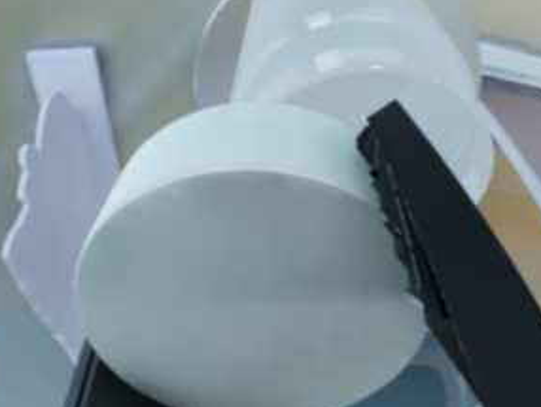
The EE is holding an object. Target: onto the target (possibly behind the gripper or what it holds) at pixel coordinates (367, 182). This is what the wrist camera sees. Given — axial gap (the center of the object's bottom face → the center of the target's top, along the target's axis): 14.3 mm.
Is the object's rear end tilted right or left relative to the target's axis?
Right
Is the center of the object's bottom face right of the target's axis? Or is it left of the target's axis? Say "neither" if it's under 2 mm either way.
Left
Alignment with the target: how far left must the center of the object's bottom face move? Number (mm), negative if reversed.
-26.7
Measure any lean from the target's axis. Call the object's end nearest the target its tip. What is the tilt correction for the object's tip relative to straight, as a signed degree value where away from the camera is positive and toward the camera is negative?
-13°
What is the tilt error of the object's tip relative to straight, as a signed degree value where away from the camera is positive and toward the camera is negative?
+13°
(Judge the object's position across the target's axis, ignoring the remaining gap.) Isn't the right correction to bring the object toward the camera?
Yes
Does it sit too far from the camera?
Yes.
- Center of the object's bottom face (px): [257, 245]
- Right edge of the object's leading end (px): [407, 232]
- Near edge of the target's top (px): [370, 64]
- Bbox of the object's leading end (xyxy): [110, 101, 406, 342]
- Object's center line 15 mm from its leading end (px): [255, 290]
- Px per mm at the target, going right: 4.1
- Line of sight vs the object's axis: 38 degrees
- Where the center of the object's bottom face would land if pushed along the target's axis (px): [259, 200]
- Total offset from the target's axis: 27.0 mm
